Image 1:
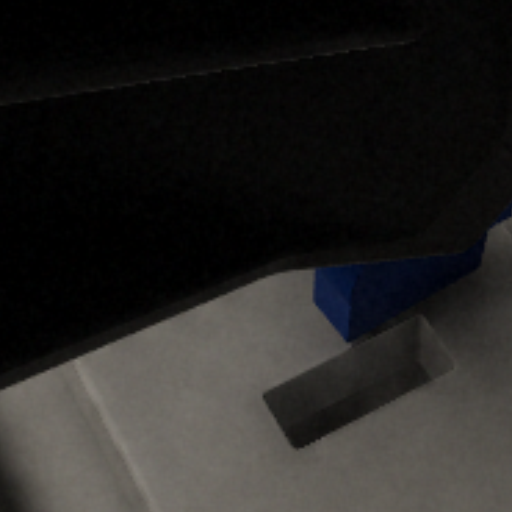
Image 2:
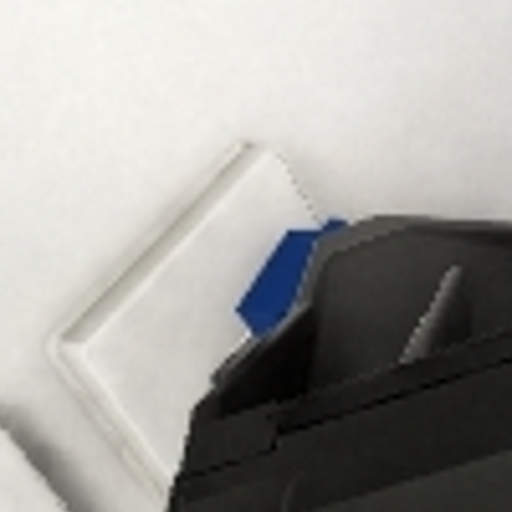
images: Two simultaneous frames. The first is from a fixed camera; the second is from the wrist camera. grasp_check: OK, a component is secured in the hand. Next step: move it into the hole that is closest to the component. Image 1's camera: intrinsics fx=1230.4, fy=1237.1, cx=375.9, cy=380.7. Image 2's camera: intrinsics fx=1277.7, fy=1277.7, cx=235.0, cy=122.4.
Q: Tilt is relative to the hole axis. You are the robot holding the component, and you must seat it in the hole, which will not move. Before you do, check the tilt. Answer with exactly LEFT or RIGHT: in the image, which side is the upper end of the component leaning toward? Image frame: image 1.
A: RIGHT
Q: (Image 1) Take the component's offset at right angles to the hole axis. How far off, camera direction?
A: 11 mm too far from the camera.
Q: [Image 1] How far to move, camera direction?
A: 11 mm toward the camera.
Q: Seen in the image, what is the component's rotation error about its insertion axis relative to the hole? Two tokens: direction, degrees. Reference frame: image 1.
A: anticlockwise 5.9
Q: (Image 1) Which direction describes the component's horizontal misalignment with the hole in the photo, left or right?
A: Right
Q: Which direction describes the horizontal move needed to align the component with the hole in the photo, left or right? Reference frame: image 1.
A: Left
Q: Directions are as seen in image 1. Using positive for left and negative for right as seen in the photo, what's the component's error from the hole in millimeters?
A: -4 mm
